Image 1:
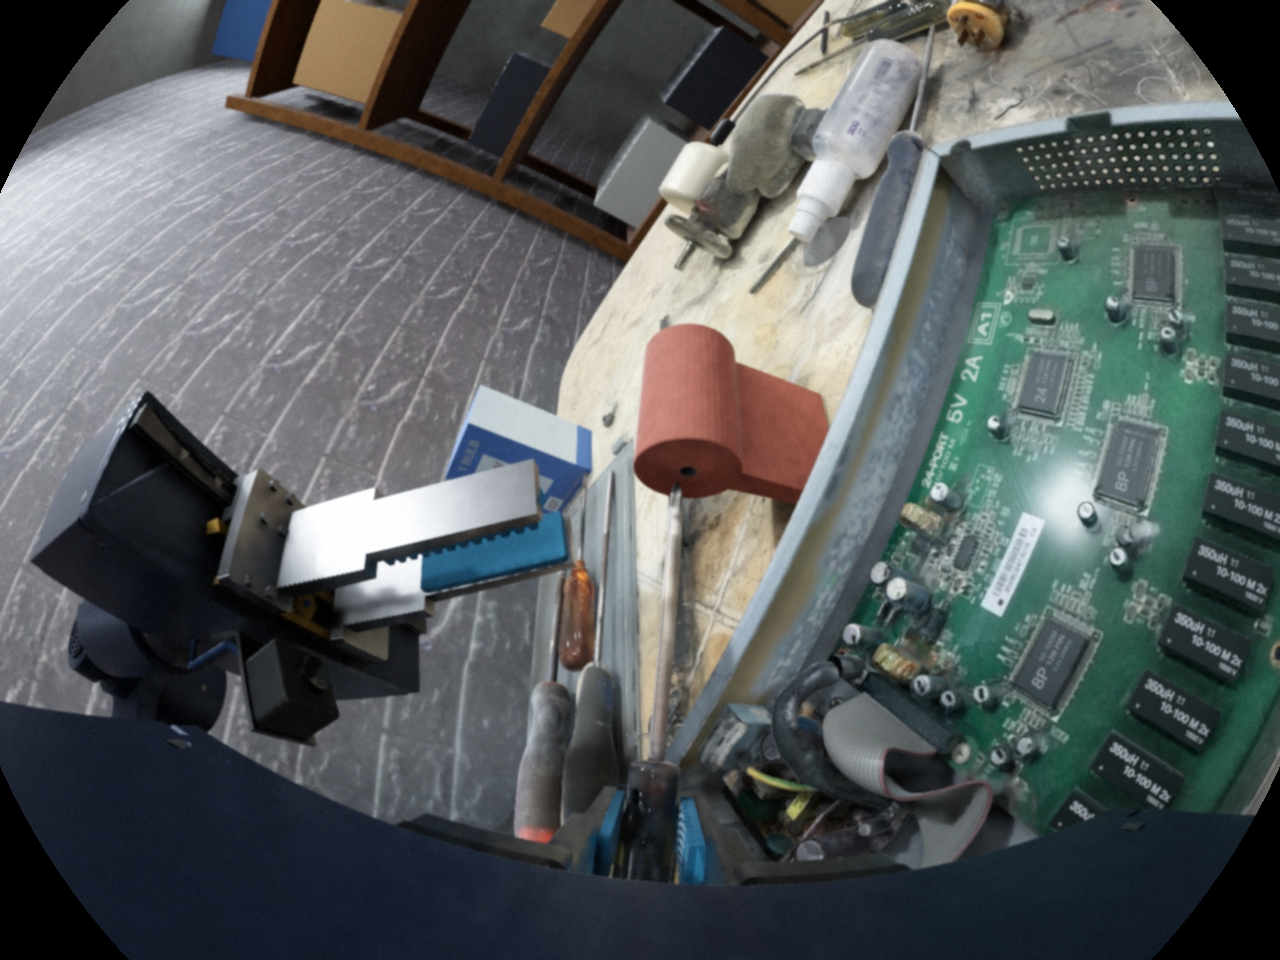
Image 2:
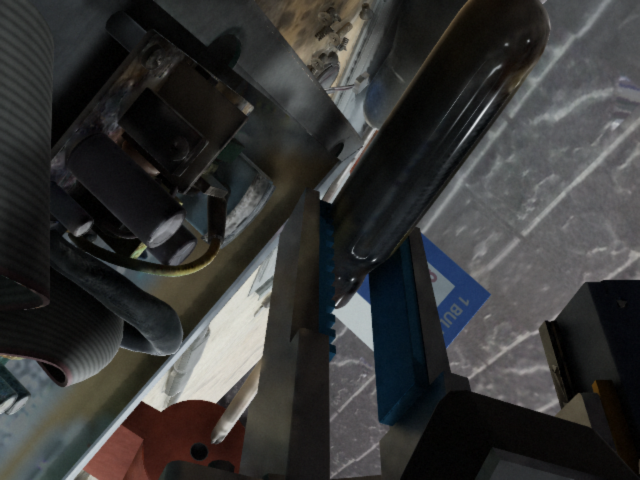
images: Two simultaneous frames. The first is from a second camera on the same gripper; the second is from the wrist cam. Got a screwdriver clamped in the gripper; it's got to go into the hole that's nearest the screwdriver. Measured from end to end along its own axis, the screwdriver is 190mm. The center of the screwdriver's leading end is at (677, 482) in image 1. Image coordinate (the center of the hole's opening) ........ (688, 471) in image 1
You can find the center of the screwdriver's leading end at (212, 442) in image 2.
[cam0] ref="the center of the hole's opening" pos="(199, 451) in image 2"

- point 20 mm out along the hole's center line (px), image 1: (686, 519)
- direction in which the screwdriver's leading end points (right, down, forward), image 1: [0.09, -0.88, 0.47]
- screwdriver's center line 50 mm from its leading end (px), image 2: (259, 375)
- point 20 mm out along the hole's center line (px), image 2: (213, 430)
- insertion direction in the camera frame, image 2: [-0.37, 0.57, 0.73]
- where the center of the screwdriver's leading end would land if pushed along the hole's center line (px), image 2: (210, 445)
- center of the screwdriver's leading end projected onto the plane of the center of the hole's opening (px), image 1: (677, 475)

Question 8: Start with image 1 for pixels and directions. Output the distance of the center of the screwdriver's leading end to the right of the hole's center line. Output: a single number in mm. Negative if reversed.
-4

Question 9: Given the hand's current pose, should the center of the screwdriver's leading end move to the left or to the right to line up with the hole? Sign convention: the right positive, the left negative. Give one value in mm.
4

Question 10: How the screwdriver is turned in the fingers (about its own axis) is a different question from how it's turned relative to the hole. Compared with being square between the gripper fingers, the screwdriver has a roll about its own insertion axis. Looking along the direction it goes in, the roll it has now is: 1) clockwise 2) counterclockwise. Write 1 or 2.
2

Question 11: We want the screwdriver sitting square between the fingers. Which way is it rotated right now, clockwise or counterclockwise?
Right now it's rotated counterclockwise, by 8°.

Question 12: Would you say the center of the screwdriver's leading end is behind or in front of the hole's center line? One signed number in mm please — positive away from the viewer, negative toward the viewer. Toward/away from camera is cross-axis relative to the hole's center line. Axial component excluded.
3

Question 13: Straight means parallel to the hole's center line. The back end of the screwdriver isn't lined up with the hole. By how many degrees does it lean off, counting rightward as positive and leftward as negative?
-2°

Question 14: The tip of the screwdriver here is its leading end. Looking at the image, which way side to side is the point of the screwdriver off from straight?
Right

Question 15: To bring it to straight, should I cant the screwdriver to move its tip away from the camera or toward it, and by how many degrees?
Tip away from the camera, 4°

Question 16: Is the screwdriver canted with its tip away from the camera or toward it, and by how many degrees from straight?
Tip toward the camera, 4°
